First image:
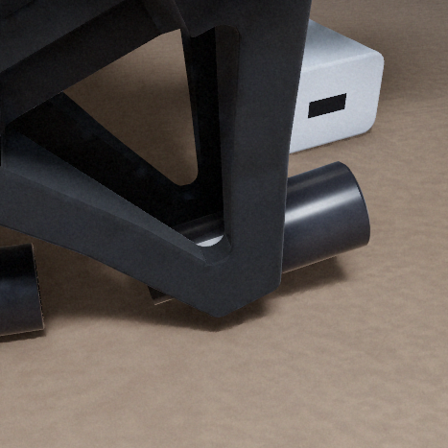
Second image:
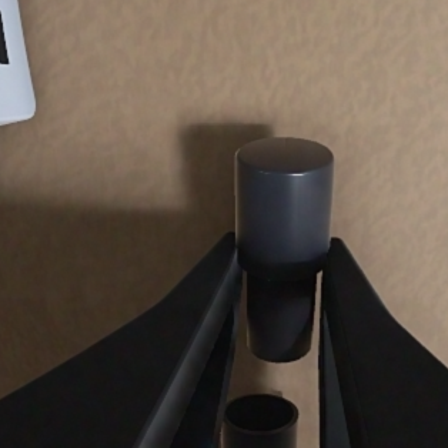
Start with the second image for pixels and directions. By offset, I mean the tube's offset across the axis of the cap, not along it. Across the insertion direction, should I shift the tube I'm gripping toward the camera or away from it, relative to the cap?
I should shift it away from the camera.
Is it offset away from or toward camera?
Toward
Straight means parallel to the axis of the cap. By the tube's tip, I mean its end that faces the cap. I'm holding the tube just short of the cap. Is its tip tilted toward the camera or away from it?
Away from the camera.
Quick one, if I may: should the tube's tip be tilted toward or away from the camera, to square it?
Toward
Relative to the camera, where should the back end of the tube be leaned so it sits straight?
Away from the camera
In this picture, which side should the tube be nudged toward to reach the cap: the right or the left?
It should be nudged toward the left.
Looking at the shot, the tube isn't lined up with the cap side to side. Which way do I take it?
Left
